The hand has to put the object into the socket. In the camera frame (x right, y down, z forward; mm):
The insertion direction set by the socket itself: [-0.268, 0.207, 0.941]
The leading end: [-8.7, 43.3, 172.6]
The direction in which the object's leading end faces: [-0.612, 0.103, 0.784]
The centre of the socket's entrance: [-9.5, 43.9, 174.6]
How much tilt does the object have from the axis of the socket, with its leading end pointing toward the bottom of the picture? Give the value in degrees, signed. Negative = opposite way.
-4
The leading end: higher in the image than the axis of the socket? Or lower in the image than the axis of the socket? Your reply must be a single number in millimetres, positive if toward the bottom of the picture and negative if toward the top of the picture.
0
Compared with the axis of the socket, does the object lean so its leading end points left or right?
Left
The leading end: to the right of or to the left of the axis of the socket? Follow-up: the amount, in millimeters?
0 mm
